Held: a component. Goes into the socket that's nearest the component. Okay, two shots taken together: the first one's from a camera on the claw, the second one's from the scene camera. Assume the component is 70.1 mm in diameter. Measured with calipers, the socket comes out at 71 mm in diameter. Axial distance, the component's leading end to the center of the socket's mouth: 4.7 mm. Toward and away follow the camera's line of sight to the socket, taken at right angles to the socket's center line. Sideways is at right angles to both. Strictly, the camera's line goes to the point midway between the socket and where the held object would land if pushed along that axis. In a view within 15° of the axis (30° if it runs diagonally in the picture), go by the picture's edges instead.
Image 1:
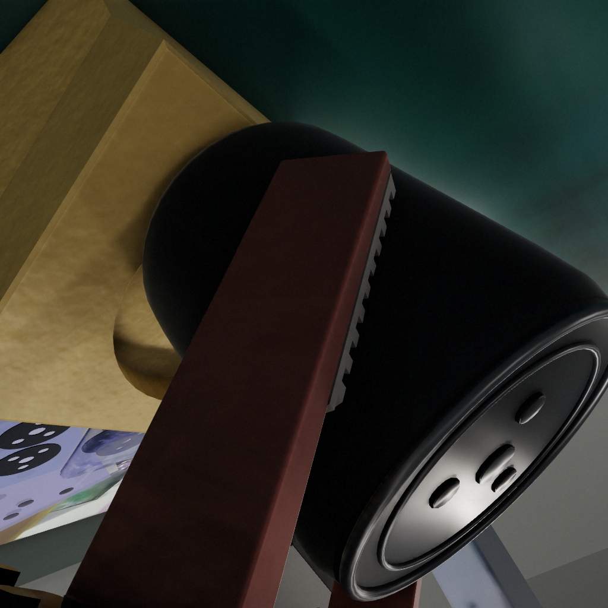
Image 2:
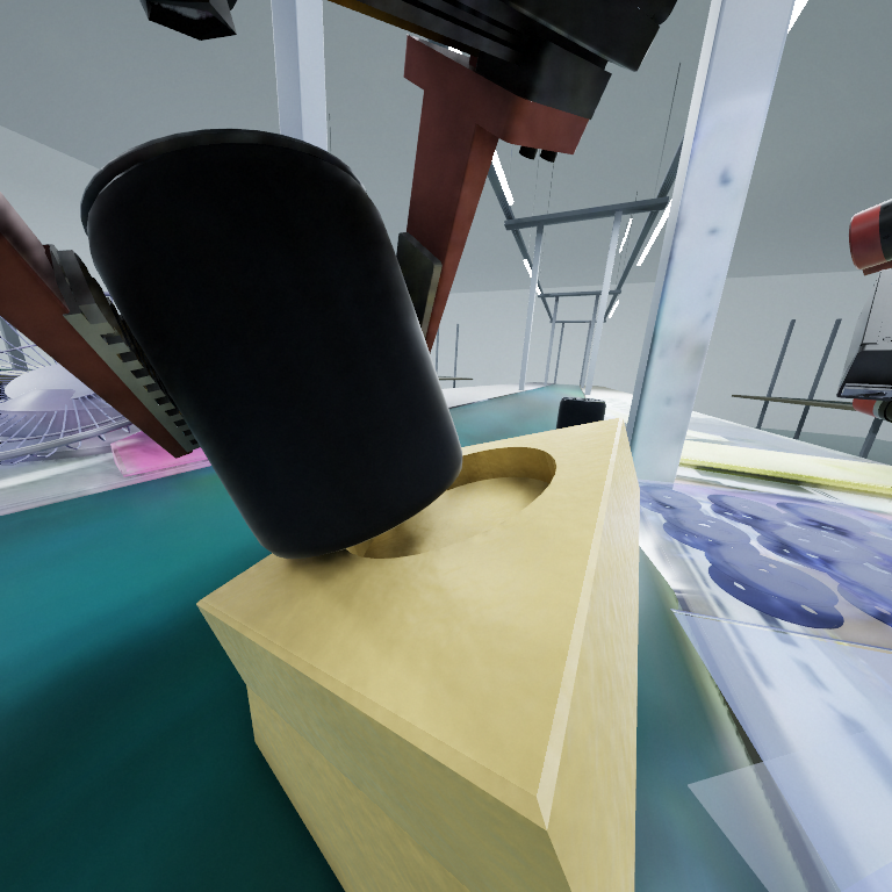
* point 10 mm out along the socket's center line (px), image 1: (245, 329)
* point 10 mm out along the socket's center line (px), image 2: (435, 461)
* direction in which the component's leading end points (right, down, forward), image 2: [0.33, 0.91, 0.26]
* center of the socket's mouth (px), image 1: (228, 311)
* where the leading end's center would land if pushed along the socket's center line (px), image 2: (378, 507)
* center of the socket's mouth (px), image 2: (446, 488)
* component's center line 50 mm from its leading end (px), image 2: (309, 354)
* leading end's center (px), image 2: (373, 495)
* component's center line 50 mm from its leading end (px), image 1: (372, 348)
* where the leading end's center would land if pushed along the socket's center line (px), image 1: (250, 234)
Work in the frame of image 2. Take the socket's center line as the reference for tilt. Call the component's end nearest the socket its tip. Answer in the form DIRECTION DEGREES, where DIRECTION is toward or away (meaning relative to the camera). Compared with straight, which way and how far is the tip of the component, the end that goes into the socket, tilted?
away 4
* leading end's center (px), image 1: (259, 241)
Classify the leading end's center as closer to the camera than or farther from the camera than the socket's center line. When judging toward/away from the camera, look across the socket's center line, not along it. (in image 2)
farther
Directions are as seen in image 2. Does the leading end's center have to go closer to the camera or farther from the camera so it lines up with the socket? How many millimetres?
closer, 10.8 mm
